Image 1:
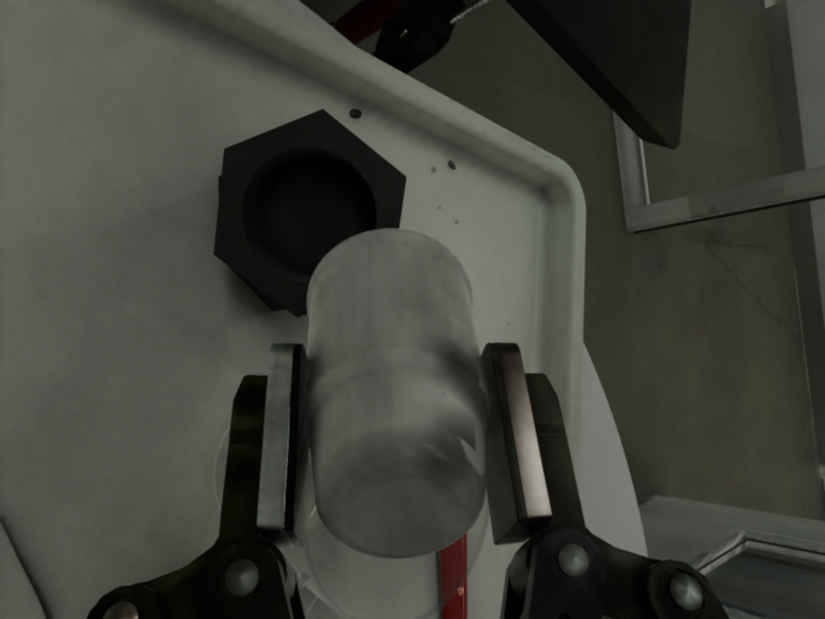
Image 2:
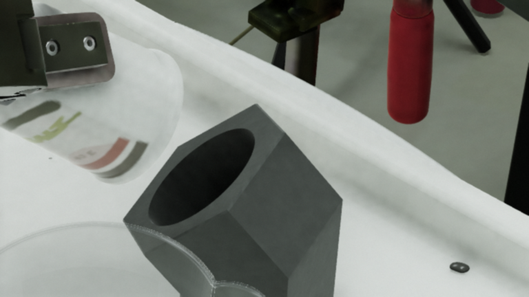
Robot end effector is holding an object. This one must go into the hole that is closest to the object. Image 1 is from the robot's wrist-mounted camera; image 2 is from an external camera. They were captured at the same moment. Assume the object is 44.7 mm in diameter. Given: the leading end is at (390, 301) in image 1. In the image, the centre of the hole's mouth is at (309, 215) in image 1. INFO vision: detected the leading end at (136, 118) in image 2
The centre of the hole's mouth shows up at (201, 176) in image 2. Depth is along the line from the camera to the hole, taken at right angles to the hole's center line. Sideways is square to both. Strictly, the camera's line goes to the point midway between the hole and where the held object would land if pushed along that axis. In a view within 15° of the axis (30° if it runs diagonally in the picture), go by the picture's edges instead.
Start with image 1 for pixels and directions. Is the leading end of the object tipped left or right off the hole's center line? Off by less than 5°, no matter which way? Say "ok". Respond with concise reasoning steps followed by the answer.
Leading end at (390, 301)
50 mm back along its center line: (397, 432)
If it were straight, that would be at (391, 334)
The difference has a component of 5.6 px right
At about 5.12 px/mm, that's 5.6 / 5.12 = 1.1 mm
Its back end leans asin(1.1 / 50) = 1° that way, so its leading end points left
So: ok

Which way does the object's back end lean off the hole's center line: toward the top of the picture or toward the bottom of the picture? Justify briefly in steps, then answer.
Leading end at (390, 301)
50 mm back along its center line: (397, 432)
If it were straight, that would be at (391, 334)
The difference has a component of 104.1 px toward the bottom of the picture
At about 4.98 px/mm, that's 104.1 / 4.98 = 20.9 mm
Its back end leans asin(20.9 / 50) = 25° that way, so its leading end points toward the top of the picture
So: down

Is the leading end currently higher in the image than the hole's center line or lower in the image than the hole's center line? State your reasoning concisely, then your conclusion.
Leading end at (390, 301), hole at (309, 215)
Gap along the axis ≈ 43.9 mm
Pushed straight in, it lands at (389, 285)
Its miss has a component of 70.2 px toward the bottom of the picture
Scale that way ≈ 2.93 px/mm
Offset = 70.2 / 2.93 = 24.0 mm
So: lower

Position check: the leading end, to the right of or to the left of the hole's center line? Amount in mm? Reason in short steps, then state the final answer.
Leading end at (390, 301), hole at (309, 215)
Gap along the axis ≈ 43.9 mm
Pushed straight in, it lands at (389, 285)
Its miss has a component of 78.9 px right
Scale that way ≈ 2.92 px/mm
Offset = 78.9 / 2.92 = 27.0 mm
So: 27.0 mm right
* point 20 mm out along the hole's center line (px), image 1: (301, 214)
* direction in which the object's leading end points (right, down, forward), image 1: [-0.06, -0.54, 0.84]
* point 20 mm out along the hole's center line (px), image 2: (164, 135)
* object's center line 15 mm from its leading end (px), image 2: (99, 101)
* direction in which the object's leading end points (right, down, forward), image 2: [0.71, 0.34, 0.62]
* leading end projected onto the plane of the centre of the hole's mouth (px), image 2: (222, 215)
